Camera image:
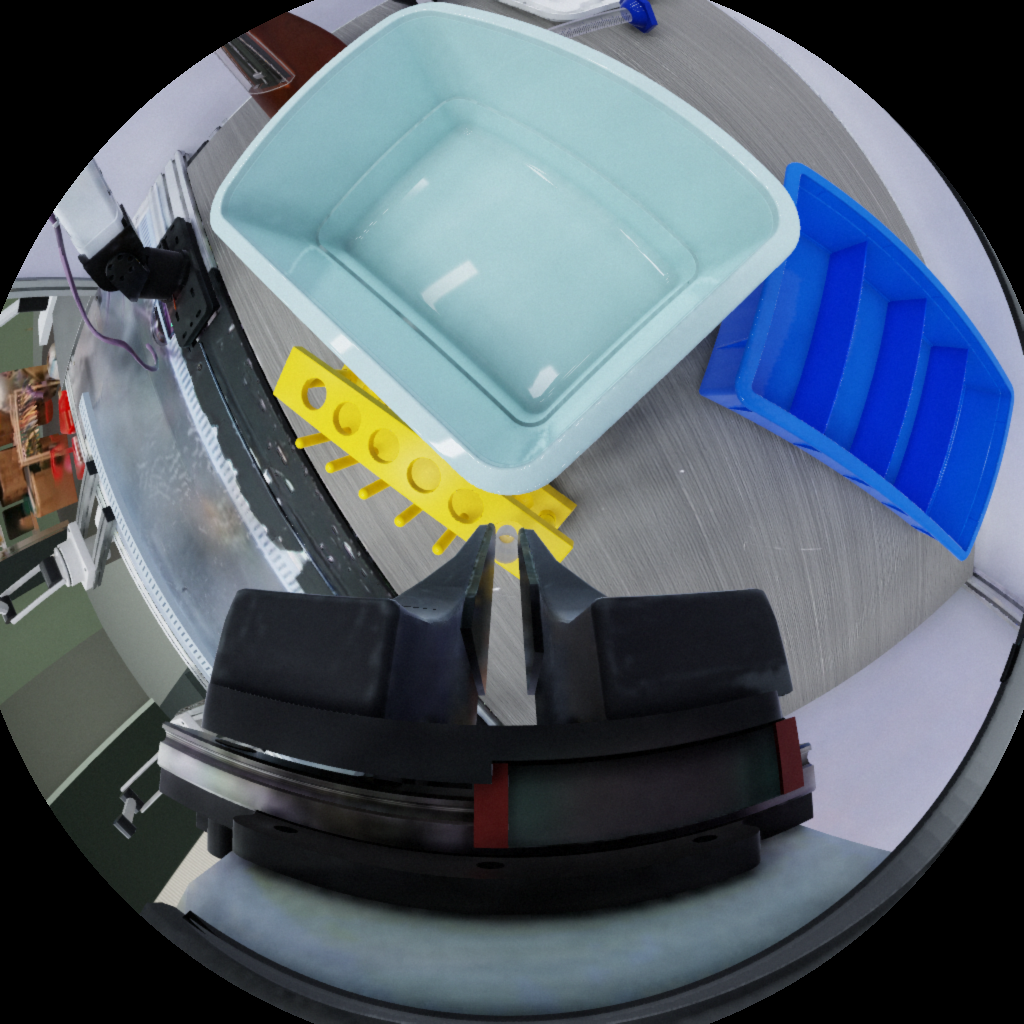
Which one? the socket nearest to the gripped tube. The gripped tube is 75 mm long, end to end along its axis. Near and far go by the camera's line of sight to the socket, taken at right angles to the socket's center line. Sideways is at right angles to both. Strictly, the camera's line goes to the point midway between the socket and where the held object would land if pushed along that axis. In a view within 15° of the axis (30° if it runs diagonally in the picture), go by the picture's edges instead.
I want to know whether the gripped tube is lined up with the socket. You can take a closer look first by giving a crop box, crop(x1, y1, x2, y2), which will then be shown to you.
crop(440, 480, 540, 580)
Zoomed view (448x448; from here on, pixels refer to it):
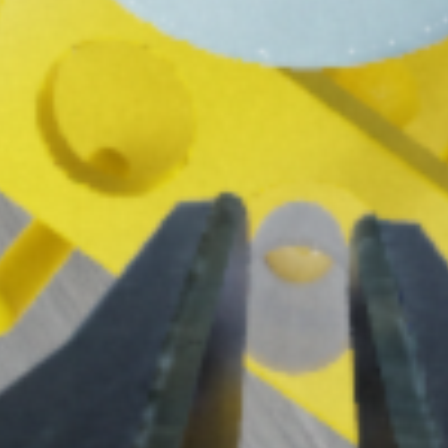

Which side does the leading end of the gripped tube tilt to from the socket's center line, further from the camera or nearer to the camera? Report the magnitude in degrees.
Further, 19°

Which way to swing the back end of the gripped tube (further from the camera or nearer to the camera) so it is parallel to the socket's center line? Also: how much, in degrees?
Further, 19°
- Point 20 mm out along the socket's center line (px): (282, 317)

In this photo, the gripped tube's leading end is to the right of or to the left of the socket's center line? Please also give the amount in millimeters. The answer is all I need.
Left, 2 mm

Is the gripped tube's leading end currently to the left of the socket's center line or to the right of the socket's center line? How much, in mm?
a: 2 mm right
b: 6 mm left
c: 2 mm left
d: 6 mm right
c
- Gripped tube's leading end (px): (300, 242)
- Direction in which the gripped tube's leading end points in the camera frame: [-0.01, -0.02, 1.00]

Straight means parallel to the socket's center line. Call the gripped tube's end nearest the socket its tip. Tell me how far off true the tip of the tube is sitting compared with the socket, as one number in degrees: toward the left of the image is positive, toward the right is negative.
2°

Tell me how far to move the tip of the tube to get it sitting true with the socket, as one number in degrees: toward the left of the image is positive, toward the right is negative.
-2°
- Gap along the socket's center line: 5 mm
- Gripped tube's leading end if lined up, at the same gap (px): (301, 272)
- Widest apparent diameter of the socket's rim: 161 px
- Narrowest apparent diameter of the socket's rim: 147 px

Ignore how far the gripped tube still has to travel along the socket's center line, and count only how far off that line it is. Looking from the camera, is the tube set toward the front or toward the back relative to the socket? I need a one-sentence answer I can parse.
It is set toward the front.
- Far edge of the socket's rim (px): (279, 324)
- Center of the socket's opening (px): (308, 257)
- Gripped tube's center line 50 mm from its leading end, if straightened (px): (222, 415)
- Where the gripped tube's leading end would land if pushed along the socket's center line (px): (306, 228)
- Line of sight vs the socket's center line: 24°
